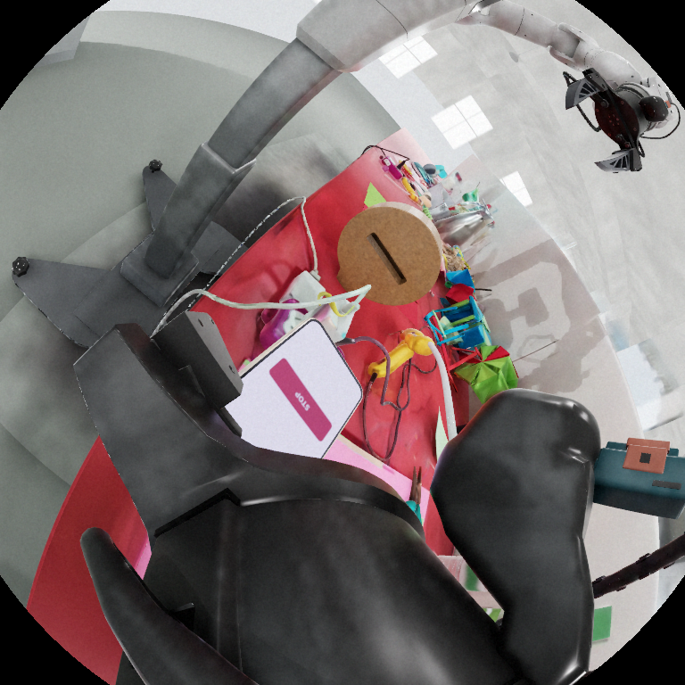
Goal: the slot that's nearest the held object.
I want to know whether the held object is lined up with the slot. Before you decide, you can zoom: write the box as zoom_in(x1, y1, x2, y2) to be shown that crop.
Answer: zoom_in(160, 150, 560, 550)
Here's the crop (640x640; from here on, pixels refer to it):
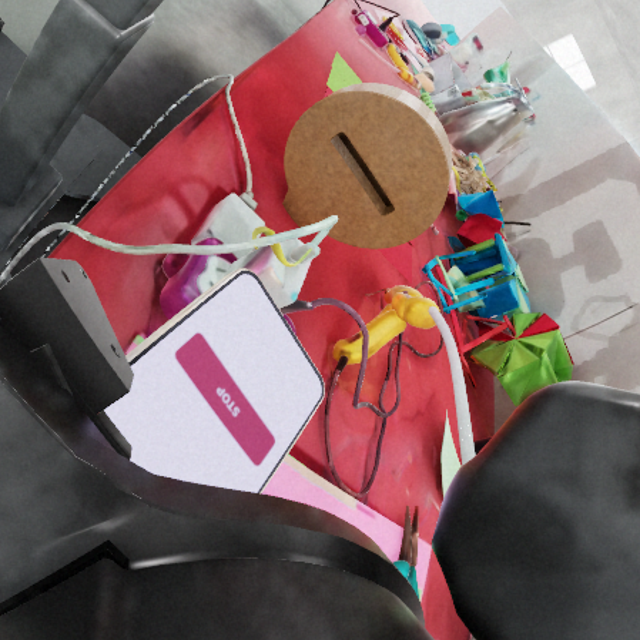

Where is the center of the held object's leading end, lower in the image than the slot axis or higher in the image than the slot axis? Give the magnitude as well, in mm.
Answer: lower, 5.2 mm

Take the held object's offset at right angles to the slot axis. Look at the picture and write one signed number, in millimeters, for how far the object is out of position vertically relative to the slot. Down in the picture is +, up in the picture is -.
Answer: +5.2 mm

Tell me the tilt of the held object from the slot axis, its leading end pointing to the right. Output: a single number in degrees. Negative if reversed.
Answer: 5

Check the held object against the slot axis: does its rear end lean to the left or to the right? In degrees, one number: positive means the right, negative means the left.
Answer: -5

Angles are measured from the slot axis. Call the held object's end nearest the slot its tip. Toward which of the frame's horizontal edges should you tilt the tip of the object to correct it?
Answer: Toward the top edge

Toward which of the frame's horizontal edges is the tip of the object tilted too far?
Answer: Toward the bottom edge

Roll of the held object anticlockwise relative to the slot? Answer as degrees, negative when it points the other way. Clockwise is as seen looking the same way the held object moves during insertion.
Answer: -1
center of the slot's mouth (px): [363, 174]
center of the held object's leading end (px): [285, 329]
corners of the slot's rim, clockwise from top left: [329, 139], [342, 130], [396, 210], [382, 217]
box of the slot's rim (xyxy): [329, 130, 396, 217]
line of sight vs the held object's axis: 43°
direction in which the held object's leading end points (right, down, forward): [0.44, -0.48, 0.76]
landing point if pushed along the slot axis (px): [373, 182]
